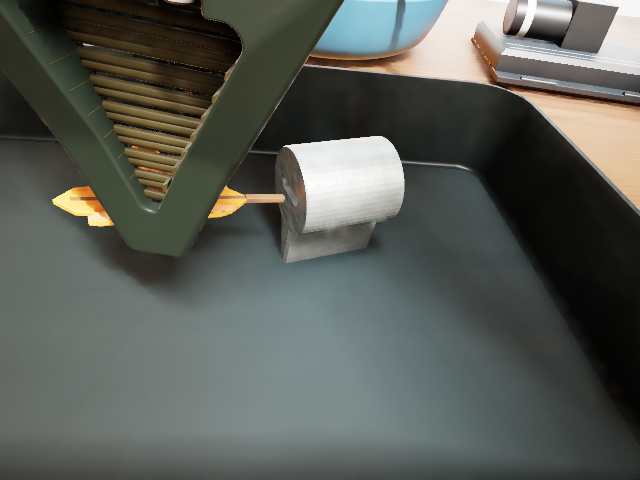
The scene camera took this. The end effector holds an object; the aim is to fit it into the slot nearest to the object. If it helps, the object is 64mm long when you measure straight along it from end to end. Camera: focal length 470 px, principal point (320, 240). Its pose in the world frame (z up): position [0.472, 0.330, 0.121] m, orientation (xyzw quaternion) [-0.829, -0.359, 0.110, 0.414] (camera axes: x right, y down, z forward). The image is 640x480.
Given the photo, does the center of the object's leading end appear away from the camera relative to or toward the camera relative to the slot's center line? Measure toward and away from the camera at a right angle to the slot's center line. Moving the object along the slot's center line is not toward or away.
toward
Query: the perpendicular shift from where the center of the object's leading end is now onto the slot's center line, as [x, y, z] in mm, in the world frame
[-2.2, 0.9, 0.4]
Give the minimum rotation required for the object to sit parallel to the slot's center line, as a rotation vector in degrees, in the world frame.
[9, -4, -1]
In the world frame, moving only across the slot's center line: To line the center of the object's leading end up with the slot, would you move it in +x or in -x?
-x
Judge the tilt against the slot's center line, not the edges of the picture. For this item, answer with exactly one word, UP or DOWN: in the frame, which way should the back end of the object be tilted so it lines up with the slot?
DOWN
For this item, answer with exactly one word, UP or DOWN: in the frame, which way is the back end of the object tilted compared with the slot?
UP
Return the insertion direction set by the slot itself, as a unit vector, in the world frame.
[0.39, 0.92, 0.00]
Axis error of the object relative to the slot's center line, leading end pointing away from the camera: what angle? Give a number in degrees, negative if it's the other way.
+6
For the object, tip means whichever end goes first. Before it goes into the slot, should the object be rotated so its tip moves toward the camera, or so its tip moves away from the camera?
It should be rotated so its tip moves toward the camera.
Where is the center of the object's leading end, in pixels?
(283, 198)
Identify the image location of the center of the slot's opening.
(289, 191)
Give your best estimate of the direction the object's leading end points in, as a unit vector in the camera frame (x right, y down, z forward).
[0.88, -0.05, 0.48]
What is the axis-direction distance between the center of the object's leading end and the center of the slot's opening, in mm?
2.9 mm
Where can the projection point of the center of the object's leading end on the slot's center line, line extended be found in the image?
(281, 192)
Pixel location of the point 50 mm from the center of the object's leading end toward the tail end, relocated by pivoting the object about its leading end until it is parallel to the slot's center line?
(115, 222)
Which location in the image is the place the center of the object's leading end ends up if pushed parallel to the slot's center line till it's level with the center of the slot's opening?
(292, 196)
